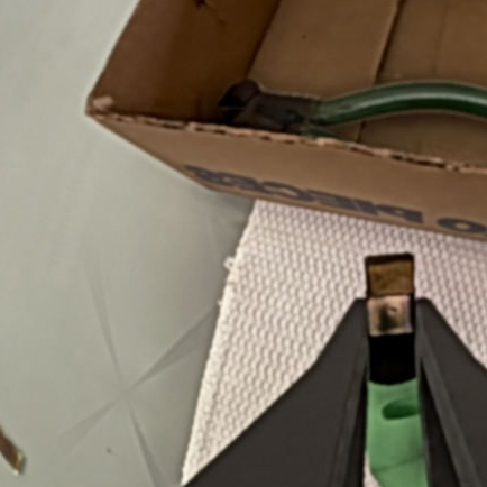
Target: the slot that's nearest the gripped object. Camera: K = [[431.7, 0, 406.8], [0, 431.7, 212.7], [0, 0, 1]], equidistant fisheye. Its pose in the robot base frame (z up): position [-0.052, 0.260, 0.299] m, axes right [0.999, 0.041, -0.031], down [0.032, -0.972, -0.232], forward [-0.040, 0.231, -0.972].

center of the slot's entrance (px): (420, 403)
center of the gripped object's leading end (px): (394, 381)
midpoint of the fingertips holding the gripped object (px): (391, 315)
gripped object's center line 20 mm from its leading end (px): (391, 327)
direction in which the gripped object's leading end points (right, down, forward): [0.01, 0.92, 0.39]
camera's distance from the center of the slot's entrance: 12.4 cm

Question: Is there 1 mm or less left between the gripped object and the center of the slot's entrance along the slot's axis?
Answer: no
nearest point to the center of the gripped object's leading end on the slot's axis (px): (415, 389)
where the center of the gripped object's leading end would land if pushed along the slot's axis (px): (399, 395)

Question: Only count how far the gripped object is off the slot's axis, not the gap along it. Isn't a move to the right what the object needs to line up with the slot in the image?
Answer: Yes

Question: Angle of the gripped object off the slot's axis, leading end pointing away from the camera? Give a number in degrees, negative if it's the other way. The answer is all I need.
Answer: 4.8

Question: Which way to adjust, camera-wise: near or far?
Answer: Near.

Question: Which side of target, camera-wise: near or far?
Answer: Far.

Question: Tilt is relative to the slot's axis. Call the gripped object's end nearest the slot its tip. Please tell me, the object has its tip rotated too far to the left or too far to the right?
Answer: Too far to the left.

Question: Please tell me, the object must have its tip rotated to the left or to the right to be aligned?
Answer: To the right.

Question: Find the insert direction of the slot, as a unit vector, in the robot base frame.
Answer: [0.28, -0.77, -0.57]

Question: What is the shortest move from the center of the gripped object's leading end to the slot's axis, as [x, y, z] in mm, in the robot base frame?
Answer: [6.0, -1.1, 4.6]

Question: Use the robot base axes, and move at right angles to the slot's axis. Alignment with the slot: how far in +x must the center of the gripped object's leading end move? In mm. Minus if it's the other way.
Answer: 6.0
